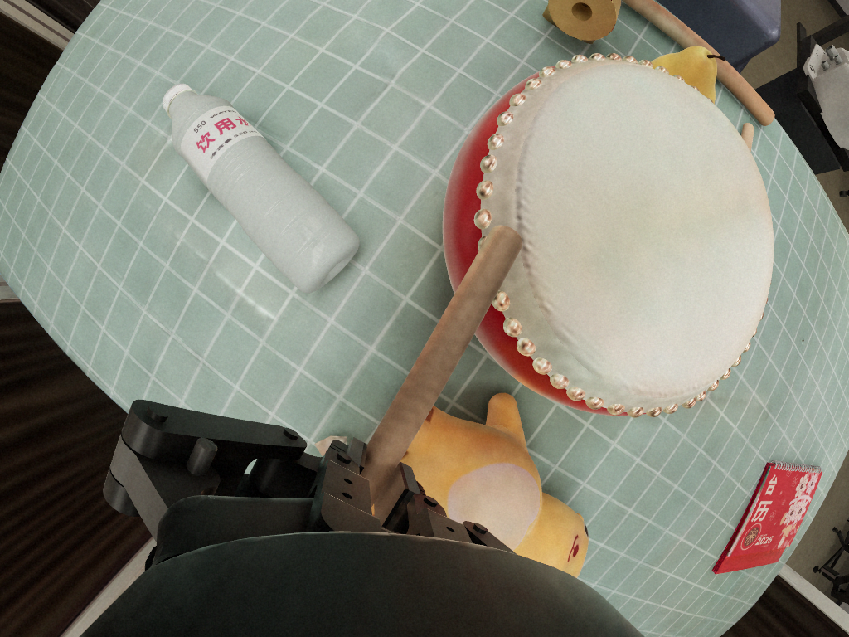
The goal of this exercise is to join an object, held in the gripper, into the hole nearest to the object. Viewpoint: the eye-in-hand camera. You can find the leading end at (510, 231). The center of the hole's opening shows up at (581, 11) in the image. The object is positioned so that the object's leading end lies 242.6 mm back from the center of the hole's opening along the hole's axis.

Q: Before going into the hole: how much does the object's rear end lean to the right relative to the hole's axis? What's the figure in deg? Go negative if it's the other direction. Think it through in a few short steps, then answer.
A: Leading end at (510, 231)
50 mm back along its center line: (454, 331)
If it were straight, that would be at (464, 332)
The difference has a component of 8.4 px to the left
At about 2.49 px/mm, that's 8.4 / 2.49 = 3.4 mm
Its rear end leans asin(3.4 / 50) = 4° that way, so its leading end points to the right
So: -4
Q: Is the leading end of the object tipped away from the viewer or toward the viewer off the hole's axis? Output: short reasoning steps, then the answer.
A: If it were straight, the object would be seen about 59° from end-on
It's seen about 68° from end-on
Its rear end leans 68 - 59 = 9° away from the viewer, so its leading end points toward the viewer
So: toward
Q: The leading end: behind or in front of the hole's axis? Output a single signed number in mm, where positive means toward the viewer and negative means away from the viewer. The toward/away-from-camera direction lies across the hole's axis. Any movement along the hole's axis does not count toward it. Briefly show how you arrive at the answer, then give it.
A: Leading end at (510, 231), hole at (581, 11)
Gap along the axis ≈ 242.6 mm
Pushed straight in, it lands at (600, 13)
Its miss has a component of 6.1 px toward the viewer
Scale that way ≈ 0.97 px/mm
Offset = 6.1 / 0.97 = 6.3 mm
So: 6.3
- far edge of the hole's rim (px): (578, 19)
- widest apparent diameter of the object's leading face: 30 px
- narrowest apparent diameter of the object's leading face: 11 px
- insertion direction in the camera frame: [0.44, -0.87, 0.24]
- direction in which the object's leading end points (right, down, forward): [0.50, -0.86, 0.07]
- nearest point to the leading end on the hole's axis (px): (477, 223)
